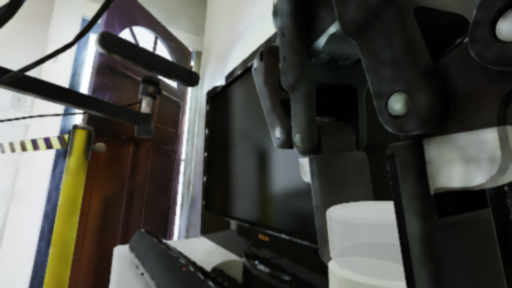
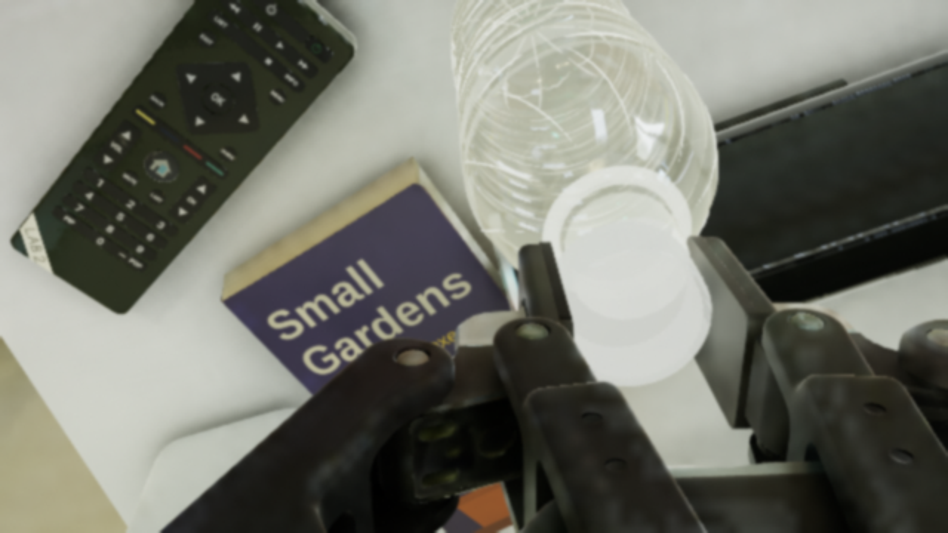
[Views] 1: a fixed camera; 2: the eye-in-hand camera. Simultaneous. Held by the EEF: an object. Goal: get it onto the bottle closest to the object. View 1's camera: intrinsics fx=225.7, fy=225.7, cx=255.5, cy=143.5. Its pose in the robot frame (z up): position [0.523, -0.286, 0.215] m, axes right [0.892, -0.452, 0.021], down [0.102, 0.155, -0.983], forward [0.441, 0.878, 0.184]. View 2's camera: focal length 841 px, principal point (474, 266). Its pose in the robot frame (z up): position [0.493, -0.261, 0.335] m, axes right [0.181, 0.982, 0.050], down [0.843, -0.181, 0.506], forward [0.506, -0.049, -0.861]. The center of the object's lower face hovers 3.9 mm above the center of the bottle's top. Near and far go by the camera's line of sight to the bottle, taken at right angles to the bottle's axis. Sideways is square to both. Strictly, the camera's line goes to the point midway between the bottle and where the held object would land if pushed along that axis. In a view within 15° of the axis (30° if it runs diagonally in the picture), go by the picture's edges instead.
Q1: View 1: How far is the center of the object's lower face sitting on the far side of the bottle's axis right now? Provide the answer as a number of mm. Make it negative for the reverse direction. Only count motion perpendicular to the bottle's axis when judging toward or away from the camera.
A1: -0.3
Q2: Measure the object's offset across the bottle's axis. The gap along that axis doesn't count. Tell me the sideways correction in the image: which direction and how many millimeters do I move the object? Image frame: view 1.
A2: Left, 3.3 mm
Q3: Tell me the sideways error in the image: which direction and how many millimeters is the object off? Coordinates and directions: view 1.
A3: Right, 3.3 mm
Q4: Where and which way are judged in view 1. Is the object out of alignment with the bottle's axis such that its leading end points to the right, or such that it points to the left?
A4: Right
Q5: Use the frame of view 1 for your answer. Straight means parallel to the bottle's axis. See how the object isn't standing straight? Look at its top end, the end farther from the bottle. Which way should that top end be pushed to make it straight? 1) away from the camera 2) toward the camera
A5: 1
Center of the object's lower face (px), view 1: (384, 256)
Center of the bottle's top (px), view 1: (372, 269)
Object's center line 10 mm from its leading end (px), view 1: (378, 220)
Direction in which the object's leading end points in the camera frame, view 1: [0.09, 0.99, -0.12]
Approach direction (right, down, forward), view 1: [-0.02, 0.98, -0.18]
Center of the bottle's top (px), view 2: (631, 270)
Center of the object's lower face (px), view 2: (621, 290)
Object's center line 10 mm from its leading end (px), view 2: (631, 312)
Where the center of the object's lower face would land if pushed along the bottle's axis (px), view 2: (617, 279)
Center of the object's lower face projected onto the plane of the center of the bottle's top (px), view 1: (385, 271)
